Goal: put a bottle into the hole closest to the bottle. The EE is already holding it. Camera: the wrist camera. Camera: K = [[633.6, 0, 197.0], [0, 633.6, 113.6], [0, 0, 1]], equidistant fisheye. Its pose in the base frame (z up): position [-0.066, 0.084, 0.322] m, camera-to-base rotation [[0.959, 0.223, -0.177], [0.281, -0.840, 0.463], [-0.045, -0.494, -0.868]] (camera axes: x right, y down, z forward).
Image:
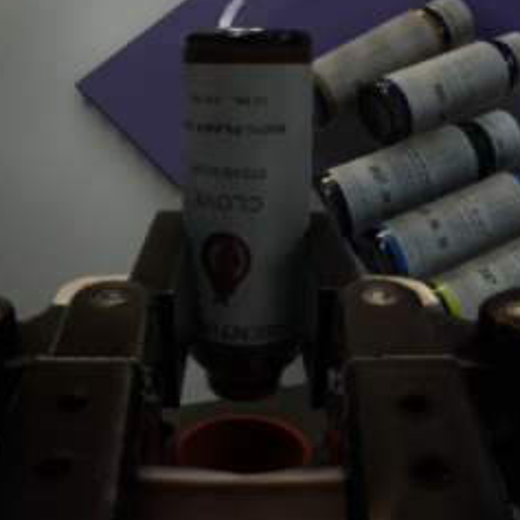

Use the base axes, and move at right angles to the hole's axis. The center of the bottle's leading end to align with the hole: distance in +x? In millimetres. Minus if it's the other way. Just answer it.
1.6

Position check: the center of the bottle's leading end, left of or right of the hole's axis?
Left

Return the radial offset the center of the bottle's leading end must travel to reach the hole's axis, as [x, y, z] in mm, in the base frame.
[1.6, -4.0, 6.1]

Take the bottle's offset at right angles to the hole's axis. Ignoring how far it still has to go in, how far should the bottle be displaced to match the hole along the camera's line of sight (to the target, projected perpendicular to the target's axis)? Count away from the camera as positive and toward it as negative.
-7.4 mm

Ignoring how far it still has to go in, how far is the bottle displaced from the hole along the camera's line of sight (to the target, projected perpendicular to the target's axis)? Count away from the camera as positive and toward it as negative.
+7.4 mm

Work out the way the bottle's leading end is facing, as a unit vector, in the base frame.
[0.21, -0.79, -0.58]

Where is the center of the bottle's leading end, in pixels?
(243, 381)

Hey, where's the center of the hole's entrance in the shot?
(243, 450)

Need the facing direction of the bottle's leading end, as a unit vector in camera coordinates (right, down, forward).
[0.00, 0.99, 0.10]

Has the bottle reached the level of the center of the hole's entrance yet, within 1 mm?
No

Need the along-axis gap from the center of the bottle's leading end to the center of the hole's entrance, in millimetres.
12.3 mm

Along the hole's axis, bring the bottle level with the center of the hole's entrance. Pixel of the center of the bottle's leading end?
(240, 430)

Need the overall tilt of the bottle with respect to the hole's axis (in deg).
1°
